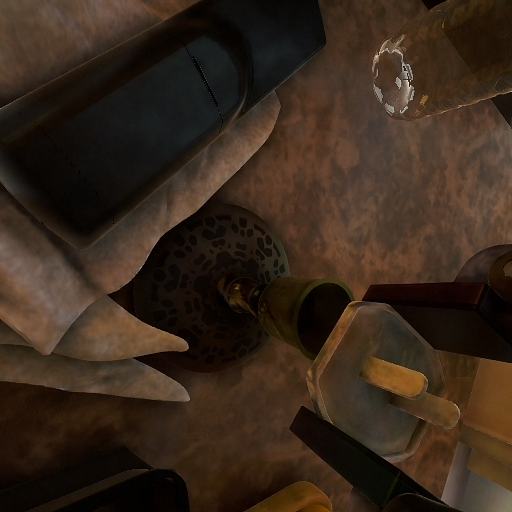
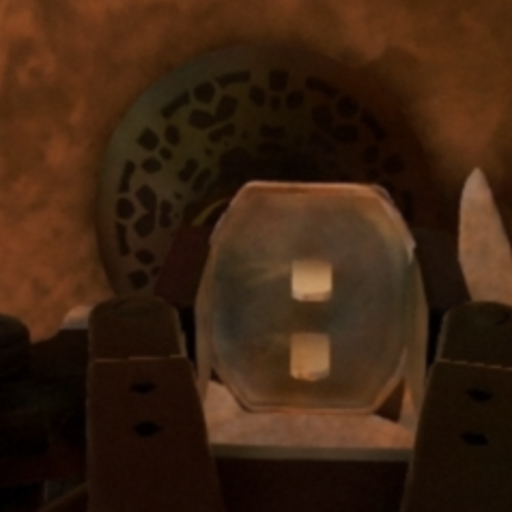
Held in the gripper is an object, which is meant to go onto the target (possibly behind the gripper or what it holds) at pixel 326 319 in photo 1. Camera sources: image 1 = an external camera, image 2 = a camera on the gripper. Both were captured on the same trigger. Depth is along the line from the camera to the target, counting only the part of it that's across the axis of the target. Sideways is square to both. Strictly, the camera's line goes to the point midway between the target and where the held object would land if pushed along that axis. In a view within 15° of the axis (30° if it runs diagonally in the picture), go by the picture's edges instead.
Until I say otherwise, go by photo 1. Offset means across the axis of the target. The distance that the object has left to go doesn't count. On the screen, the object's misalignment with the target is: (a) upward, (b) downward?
(b) downward
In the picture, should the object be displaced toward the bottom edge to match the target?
No
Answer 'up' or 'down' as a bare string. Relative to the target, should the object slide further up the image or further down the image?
up
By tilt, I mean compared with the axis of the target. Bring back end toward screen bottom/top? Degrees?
Toward screen bottom, 2°
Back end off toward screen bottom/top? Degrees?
Toward screen top, 2°
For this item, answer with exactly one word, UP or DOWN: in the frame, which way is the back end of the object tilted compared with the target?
UP
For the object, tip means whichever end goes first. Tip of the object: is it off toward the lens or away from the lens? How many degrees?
Away from the lens, 8°
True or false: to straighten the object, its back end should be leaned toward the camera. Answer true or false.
false
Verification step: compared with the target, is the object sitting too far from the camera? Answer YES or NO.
NO
